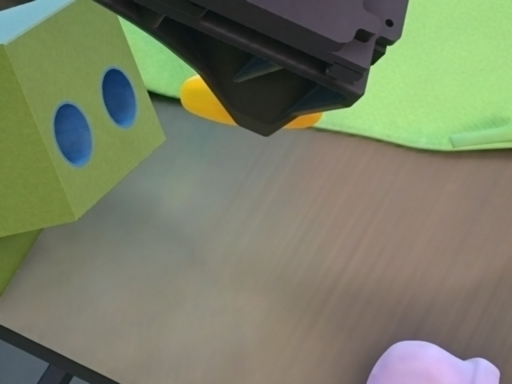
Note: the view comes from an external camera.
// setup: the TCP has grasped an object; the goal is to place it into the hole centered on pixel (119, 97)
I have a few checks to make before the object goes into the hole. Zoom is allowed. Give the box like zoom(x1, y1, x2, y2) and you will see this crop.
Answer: zoom(80, 10, 250, 180)
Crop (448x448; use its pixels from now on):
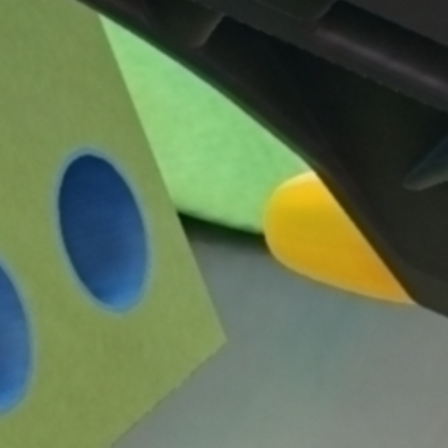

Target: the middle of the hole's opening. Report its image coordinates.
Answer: x=103, y=230

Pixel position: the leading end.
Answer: x=269, y=221

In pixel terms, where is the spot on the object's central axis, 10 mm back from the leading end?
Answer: x=341, y=225

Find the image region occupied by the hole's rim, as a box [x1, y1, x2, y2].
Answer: [58, 154, 146, 306]

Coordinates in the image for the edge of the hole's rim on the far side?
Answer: x=142, y=220

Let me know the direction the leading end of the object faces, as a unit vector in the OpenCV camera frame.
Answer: [-0.93, -0.08, 0.35]

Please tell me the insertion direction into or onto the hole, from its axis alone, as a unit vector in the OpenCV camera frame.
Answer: [-0.87, 0.18, 0.46]

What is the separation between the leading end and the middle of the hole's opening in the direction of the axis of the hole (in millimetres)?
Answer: 17 mm

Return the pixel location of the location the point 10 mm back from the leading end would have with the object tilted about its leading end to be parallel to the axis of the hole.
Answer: x=335, y=204

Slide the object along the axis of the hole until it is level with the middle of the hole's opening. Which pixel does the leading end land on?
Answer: x=156, y=249

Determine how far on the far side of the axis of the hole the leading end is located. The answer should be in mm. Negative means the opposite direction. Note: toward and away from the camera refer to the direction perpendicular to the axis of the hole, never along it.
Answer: 12

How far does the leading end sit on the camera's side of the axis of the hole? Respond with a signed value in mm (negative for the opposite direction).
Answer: -12

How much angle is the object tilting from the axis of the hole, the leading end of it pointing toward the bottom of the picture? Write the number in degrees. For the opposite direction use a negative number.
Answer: -16

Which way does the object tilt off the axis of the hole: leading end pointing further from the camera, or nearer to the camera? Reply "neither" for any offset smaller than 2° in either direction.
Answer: nearer

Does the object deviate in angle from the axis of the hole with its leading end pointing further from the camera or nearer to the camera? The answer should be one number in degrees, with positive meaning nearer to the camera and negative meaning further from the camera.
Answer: 4

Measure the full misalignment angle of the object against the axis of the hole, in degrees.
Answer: 17°
